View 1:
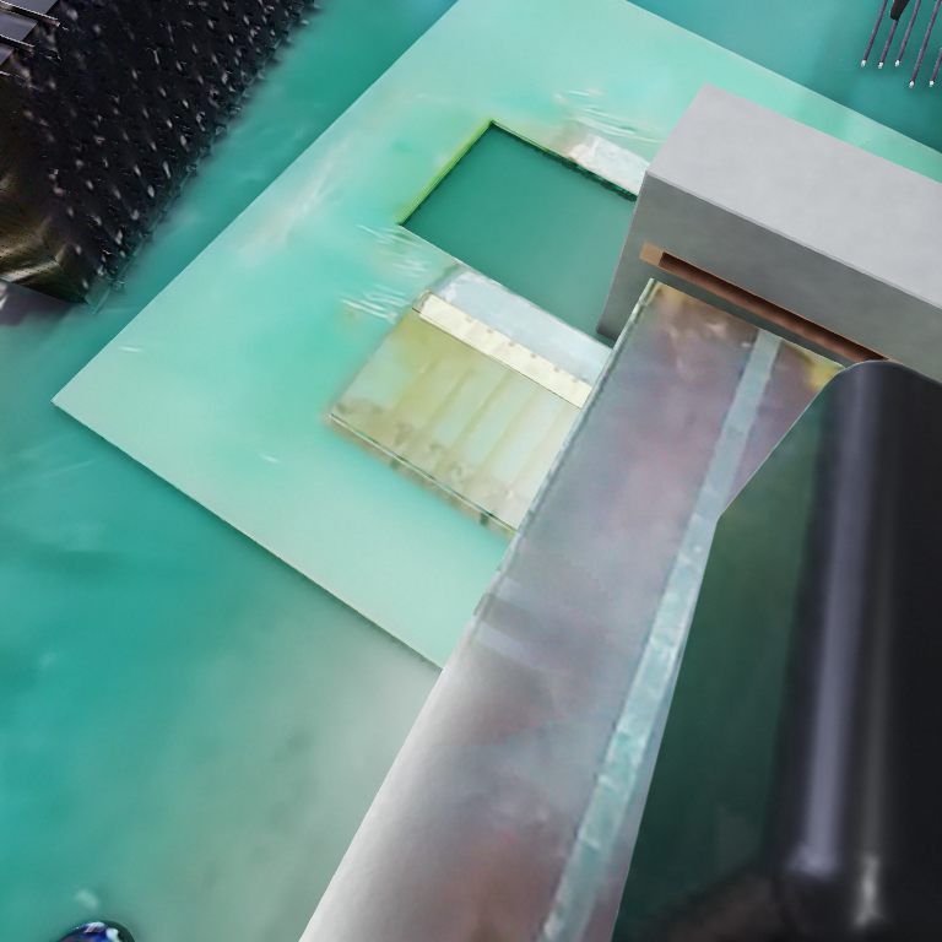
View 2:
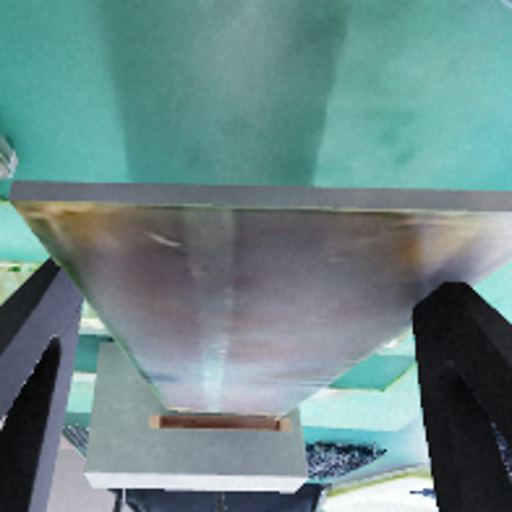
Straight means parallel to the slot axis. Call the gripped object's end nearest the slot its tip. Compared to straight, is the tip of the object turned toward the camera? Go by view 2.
No
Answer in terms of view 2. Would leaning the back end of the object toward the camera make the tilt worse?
Yes
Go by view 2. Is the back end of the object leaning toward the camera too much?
Yes
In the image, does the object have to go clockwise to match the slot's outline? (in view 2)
No.
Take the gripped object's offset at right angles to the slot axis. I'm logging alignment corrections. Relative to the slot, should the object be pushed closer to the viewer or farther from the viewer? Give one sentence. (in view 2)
It should be pushed closer to the viewer.
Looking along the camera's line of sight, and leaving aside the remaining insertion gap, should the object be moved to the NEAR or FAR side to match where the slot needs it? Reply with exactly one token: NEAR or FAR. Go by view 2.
NEAR
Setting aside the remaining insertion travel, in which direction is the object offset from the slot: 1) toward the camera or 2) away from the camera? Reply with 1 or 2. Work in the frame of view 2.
2
